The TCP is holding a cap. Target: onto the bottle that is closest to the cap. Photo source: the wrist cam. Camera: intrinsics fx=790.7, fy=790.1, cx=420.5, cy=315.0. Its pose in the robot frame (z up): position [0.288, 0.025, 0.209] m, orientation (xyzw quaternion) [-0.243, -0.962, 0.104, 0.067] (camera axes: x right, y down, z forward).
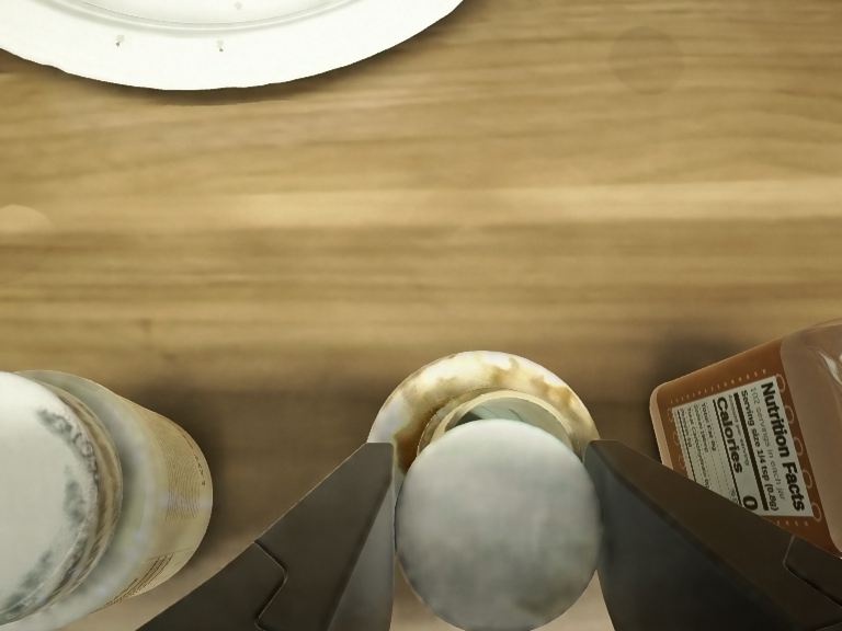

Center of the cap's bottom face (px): (491, 527)
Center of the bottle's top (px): (510, 463)
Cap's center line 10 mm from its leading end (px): (498, 522)
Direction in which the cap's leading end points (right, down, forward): [0.00, 0.32, 0.95]
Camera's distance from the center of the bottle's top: 11.8 cm
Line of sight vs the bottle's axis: 11°

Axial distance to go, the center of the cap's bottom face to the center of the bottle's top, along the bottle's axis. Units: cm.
Hard to tell when looking along the axis: roughly 0.00 to 1.30 cm. A look from the side would help.
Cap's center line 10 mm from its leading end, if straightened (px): (504, 530)
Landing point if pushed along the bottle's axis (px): (487, 527)

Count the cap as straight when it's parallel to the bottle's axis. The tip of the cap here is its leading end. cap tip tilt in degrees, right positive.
4

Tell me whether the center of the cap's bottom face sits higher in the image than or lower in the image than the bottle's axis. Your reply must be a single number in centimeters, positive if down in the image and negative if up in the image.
0.89

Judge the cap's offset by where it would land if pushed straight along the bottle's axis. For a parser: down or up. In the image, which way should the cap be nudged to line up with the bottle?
up

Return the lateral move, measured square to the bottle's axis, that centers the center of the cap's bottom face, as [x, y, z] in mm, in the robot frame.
[-7.5, -6.1, 0.0]

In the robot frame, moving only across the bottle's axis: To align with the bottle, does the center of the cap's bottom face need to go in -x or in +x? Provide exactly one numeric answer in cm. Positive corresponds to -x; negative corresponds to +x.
0.75

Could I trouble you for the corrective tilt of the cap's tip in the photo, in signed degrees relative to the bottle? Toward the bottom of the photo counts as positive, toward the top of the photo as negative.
-5°

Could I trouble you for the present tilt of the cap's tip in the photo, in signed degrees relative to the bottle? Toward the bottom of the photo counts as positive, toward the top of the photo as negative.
+5°

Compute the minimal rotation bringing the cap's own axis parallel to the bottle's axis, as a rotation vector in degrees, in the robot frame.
[-7, -1, 0]

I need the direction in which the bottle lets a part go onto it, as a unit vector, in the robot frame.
[0.00, 0.00, -1.00]
